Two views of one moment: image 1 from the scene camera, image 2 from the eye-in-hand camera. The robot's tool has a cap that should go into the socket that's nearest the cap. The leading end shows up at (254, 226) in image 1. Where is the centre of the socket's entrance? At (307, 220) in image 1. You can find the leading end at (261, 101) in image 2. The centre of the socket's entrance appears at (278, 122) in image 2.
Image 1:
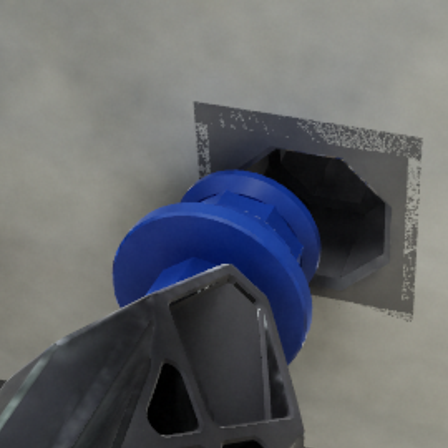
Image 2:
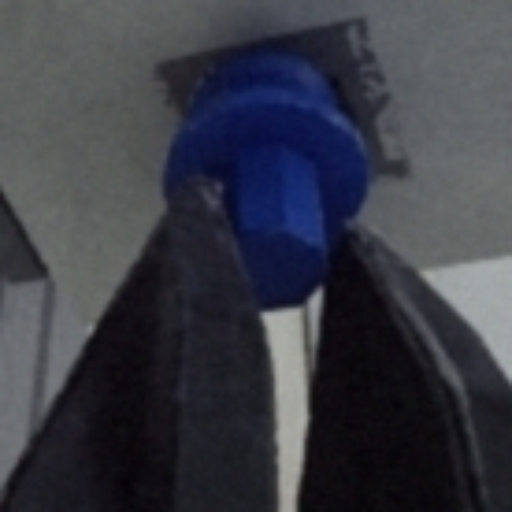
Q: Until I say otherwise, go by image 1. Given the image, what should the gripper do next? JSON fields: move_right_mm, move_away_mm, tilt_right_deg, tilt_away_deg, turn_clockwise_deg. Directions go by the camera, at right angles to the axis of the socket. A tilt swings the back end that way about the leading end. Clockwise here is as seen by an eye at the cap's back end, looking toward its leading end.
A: {"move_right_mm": 5.4, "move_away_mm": -2.3, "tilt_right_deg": 4, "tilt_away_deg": 5, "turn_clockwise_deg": 0}
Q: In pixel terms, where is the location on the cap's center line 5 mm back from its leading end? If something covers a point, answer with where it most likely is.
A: (239, 249)
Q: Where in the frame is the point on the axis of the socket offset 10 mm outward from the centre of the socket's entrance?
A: (282, 274)
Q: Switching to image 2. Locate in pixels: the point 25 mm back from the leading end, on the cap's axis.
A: (269, 250)
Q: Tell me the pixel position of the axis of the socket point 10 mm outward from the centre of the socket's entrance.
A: (274, 177)
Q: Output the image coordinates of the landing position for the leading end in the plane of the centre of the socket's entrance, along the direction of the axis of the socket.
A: (262, 88)
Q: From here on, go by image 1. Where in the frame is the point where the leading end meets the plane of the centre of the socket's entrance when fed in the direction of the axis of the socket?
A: (260, 213)
